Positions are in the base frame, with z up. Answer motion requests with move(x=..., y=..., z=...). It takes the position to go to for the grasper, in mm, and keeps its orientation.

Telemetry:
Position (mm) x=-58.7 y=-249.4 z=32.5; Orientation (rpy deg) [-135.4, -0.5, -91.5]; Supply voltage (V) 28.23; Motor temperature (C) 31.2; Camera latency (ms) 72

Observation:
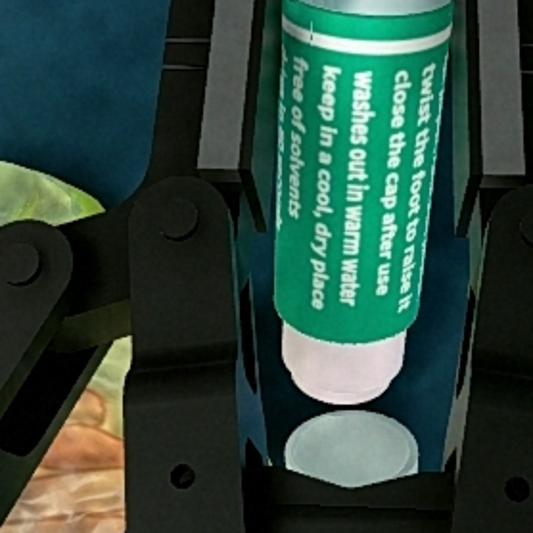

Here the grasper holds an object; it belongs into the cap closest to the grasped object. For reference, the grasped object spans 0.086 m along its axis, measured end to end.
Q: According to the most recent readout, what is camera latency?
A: 72 ms
